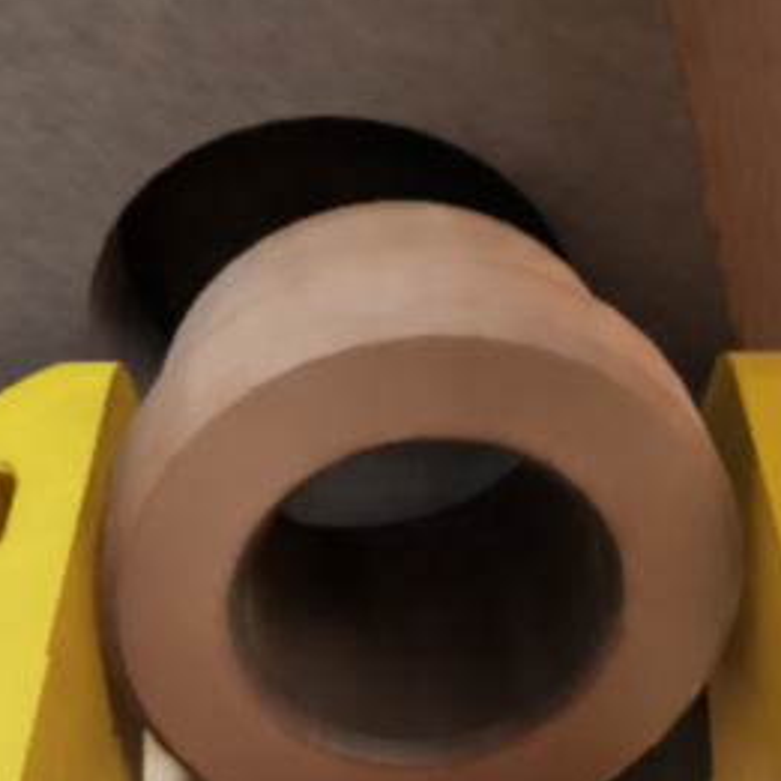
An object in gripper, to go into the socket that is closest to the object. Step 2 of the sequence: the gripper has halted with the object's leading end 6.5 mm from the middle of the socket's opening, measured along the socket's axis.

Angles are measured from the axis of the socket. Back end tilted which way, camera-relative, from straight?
Toward the camera.
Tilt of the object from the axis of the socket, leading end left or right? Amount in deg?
left, 6°
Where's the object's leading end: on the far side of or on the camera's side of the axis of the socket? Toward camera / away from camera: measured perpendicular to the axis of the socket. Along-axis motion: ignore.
far side
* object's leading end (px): (390,410)
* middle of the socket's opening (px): (335,339)
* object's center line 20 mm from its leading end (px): (423,588)
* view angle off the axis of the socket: 35°
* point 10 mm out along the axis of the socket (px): (327,430)
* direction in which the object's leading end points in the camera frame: [-0.10, -0.50, 0.86]
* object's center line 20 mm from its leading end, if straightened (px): (382,628)
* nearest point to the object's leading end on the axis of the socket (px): (330,396)
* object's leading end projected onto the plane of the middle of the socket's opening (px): (393,352)
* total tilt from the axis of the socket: 10°
